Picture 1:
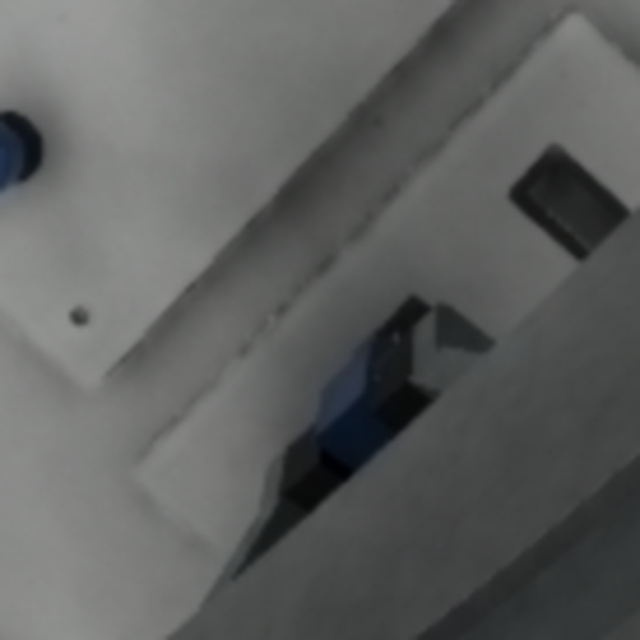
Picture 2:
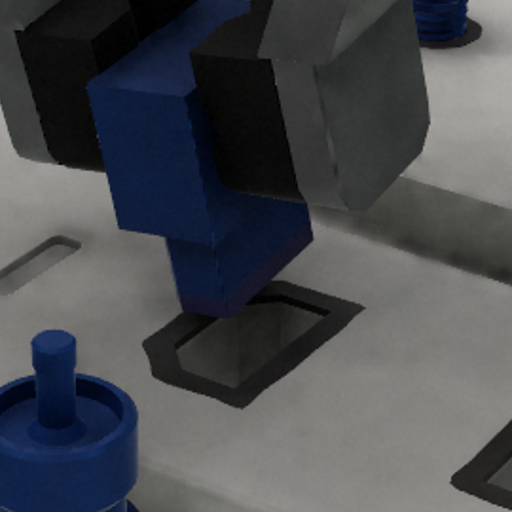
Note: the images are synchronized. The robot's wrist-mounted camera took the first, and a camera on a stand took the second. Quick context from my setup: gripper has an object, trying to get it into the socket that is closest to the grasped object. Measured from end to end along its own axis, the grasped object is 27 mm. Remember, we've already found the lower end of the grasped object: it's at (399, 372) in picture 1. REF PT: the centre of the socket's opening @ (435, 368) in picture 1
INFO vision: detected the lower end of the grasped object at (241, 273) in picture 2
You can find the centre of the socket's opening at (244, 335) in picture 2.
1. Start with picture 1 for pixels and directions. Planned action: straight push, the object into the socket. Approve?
No. Swing the object's rear end 10 degrees nearer to the camera, pivoting on its leading end. Move the object 6 mm to the right and 1 mm further from the camera. Then guide it straight in.
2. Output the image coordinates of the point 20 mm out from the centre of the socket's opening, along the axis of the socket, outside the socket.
(437, 409)
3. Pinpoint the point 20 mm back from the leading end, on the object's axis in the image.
(393, 434)
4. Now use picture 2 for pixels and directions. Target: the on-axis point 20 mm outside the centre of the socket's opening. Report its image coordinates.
(246, 163)
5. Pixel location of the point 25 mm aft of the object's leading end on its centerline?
(197, 59)
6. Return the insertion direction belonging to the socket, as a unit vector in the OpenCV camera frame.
[-0.01, 0.85, 0.52]
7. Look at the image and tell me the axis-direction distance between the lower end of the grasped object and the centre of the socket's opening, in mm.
4 mm
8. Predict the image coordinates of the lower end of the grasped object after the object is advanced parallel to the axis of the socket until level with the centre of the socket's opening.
(241, 304)
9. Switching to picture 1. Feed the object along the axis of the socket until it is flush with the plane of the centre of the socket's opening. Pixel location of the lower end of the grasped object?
(399, 364)
